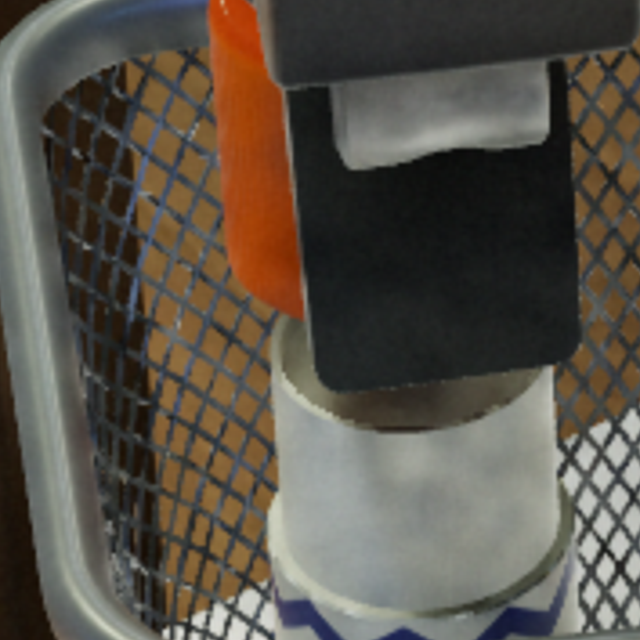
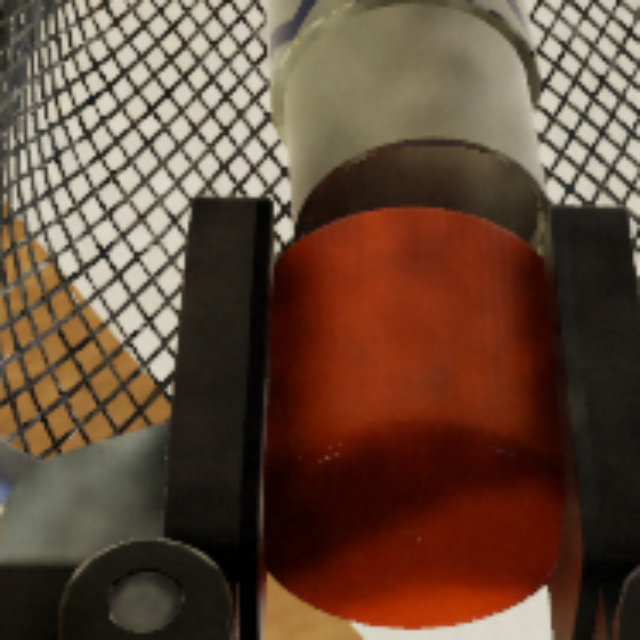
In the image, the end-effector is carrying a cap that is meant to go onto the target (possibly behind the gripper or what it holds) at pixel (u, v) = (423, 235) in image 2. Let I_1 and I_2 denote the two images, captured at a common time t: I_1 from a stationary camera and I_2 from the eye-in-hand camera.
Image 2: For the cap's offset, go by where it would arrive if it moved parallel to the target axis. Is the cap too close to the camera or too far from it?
Too far

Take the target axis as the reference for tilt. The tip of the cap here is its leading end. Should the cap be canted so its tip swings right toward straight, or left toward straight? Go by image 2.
Left

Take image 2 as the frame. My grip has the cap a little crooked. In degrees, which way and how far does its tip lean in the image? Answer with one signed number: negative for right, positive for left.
-3°

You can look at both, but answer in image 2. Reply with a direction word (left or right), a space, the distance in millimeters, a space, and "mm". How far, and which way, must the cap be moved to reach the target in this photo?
right 2.1 mm

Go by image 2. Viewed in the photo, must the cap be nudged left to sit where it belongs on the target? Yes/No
No

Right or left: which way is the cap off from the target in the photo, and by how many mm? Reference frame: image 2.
Left, 2.1 mm
